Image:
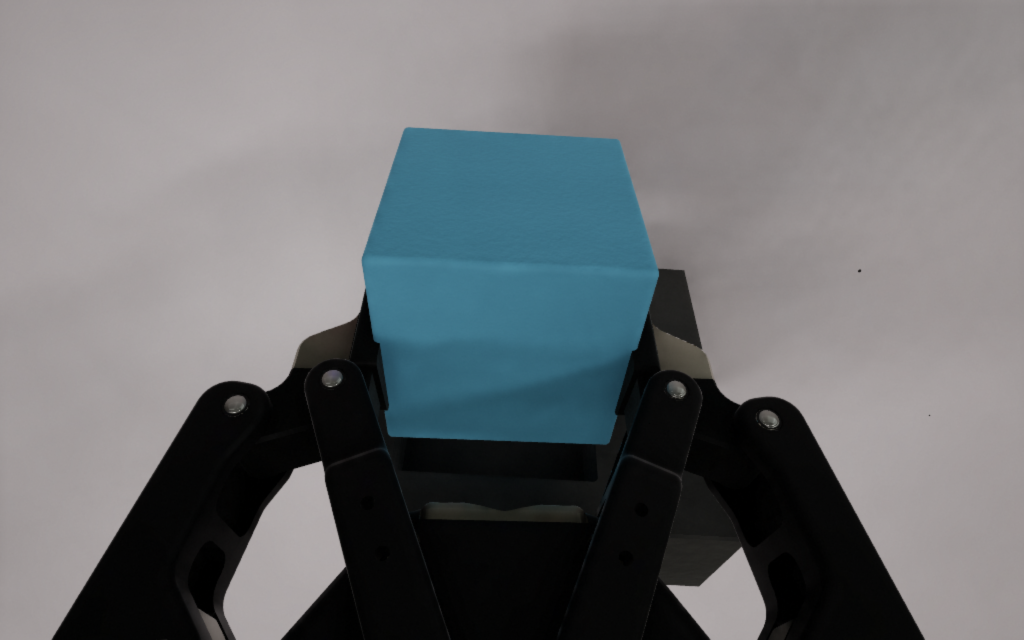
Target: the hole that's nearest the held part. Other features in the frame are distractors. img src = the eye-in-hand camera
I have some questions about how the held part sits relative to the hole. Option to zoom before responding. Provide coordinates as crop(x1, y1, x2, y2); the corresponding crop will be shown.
crop(280, 100, 760, 580)
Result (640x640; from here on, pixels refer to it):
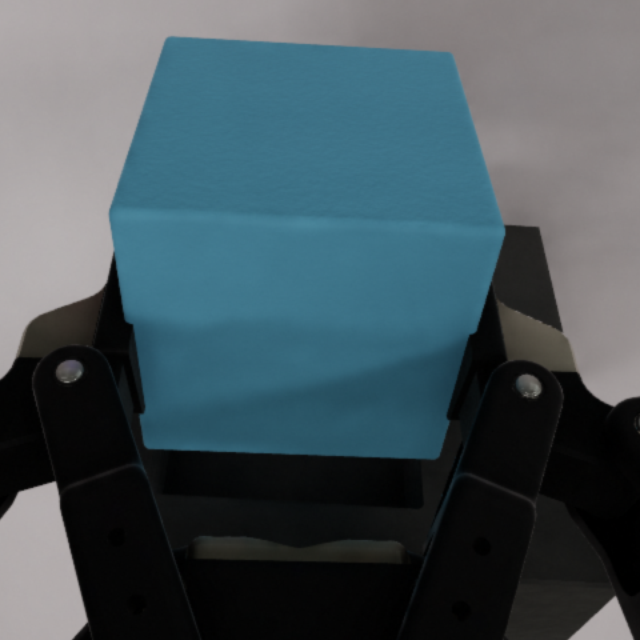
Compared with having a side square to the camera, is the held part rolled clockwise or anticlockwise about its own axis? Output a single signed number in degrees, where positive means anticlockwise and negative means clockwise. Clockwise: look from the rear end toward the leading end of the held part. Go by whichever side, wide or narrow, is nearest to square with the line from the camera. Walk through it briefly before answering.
Across its leading end, its midline runs from [164, 341] to [423, 352]
Square to the camera, that would run from [165, 338] to [424, 355]
So it's rolled about 2° anticlockwise
Final answer: 2
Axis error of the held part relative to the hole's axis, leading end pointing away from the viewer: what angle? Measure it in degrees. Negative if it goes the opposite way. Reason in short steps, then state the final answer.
If it were straight, the held part would be seen about 36° from end-on
It's seen about 43° from end-on
Its rear end leans 43 - 36 = 7° away from the viewer, so its leading end points toward the viewer
Final answer: -7
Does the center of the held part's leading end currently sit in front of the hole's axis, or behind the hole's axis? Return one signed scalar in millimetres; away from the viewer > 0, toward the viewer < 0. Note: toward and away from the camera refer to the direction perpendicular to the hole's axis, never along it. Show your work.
Leading end at [295, 347], hole at [292, 383]
Gap along the axis ≈ 20.4 mm
Pushed straight in, it lands at [291, 395]
Its miss has a component of 11.9 px toward the viewer
Scale that way ≈ 3.33 px/mm
Offset = 11.9 / 3.33 = 3.6 mm
Final answer: -3.6
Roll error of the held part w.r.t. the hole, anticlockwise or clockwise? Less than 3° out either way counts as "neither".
neither
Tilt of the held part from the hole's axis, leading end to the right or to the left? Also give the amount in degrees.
1° right
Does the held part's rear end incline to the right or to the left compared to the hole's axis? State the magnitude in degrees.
1° left
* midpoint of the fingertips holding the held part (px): [301, 217]
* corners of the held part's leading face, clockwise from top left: [181, 256], [411, 267], [439, 462], [143, 451]
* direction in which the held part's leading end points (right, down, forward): [-0.06, 0.73, 0.68]
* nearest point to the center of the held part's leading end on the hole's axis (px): [296, 334]
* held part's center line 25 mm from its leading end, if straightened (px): [300, 275]
